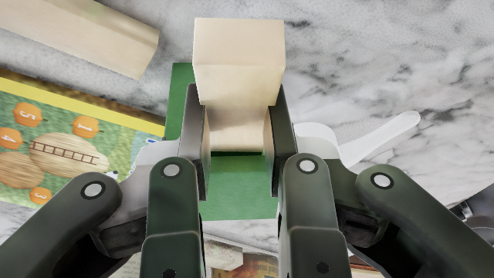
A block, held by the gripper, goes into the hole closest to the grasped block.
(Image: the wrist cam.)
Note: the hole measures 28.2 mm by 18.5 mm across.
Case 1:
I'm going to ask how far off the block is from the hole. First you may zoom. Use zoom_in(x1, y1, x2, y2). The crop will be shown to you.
zoom_in(100, 0, 350, 250)
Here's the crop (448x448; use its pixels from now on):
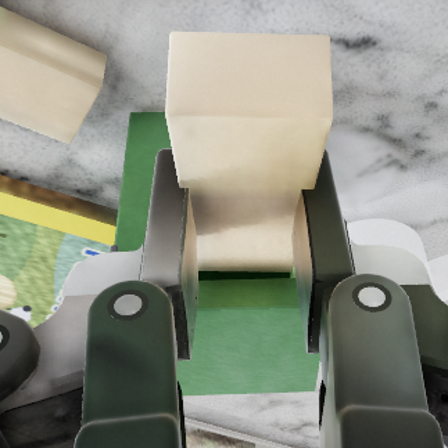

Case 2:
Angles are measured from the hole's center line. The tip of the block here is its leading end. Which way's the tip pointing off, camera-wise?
Away from the camera.

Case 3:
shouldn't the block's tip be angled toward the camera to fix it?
yes
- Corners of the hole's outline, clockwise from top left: (188, 223), (294, 221), (300, 277), (186, 280)
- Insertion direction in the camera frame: [-0.01, 0.62, 0.79]

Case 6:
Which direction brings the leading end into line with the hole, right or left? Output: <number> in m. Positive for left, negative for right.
0.000
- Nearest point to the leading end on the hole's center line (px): (242, 243)
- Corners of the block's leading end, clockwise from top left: (197, 217), (291, 218), (292, 272), (195, 271)

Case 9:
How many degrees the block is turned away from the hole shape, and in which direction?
2.0° clockwise

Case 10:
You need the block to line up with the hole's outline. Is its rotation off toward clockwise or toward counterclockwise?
It's off toward clockwise.
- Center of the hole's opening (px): (242, 250)

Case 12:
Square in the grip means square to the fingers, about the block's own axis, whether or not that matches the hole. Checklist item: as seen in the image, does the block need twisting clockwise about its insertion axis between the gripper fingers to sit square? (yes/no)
No
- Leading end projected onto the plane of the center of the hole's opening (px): (244, 251)
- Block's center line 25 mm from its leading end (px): (245, 206)
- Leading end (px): (244, 244)
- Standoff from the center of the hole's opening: 0.003 m

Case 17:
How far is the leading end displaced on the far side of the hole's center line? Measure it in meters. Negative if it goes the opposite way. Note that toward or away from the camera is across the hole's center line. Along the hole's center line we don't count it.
0.000

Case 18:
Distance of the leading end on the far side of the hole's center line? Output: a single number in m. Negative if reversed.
0.000
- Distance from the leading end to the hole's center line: 0.001 m
